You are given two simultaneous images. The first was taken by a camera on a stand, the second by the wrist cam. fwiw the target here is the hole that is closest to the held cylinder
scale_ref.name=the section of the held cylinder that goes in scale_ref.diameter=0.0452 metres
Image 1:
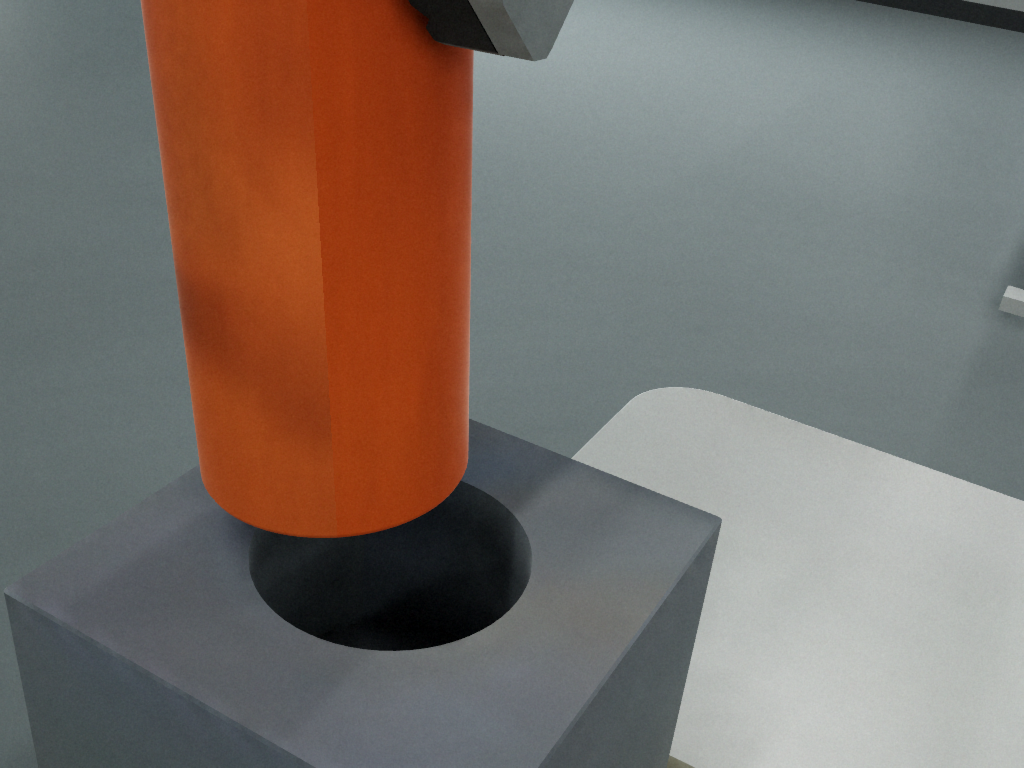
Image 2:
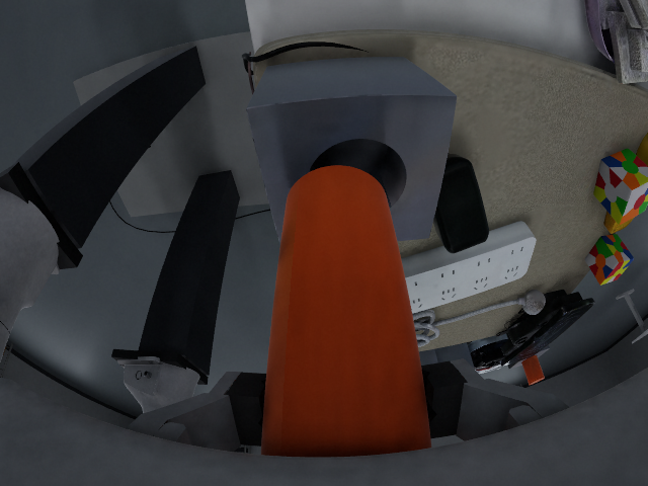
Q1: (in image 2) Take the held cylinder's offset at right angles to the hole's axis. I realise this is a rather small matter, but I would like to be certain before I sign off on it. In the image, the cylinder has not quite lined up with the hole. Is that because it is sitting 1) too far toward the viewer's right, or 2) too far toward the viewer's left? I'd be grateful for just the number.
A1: 2

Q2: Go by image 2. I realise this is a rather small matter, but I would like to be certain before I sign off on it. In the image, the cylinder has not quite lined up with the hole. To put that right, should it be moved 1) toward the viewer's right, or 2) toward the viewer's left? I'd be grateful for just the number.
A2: 1

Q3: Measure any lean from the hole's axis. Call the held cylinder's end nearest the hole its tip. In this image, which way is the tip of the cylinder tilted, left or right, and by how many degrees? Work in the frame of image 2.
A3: Right, 3.8 degrees

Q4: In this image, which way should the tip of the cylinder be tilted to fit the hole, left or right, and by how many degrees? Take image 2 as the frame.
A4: Left, 3.8 degrees

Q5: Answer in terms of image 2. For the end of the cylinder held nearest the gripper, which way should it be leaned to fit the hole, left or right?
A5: right
